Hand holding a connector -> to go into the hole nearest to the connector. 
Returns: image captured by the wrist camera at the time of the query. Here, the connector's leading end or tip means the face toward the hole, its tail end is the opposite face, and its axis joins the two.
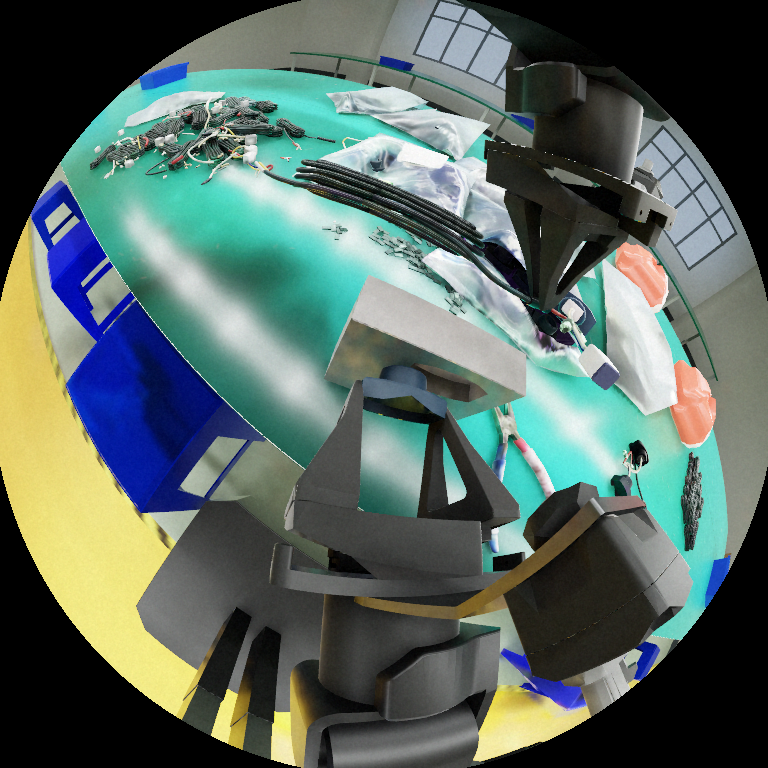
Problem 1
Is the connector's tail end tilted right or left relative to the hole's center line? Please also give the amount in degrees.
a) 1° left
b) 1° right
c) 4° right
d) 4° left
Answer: c

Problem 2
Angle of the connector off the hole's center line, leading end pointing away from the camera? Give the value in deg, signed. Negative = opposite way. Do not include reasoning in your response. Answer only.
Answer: -2

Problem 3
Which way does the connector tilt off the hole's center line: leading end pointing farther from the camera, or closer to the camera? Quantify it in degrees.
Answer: Closer, 2°

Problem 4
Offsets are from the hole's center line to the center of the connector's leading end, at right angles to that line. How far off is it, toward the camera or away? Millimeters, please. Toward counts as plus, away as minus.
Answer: +14 mm

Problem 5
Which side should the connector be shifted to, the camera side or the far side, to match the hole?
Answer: The far side, 14 mm.

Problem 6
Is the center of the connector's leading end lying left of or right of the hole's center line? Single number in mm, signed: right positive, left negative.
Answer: -26

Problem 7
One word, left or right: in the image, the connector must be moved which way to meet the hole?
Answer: right

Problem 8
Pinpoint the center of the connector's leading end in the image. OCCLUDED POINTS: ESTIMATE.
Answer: (404, 374)

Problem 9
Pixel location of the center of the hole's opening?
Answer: (444, 384)

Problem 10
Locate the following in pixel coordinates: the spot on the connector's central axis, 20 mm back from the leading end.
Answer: (399, 406)

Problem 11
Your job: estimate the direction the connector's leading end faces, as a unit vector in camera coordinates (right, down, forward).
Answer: [0.16, -0.91, 0.37]

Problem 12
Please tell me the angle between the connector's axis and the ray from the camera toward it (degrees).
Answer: 65°

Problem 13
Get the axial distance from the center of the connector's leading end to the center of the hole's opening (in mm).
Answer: 5 mm

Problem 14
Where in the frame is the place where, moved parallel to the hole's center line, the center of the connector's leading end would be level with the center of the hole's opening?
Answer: (405, 367)

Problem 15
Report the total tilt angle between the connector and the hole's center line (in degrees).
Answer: 4°
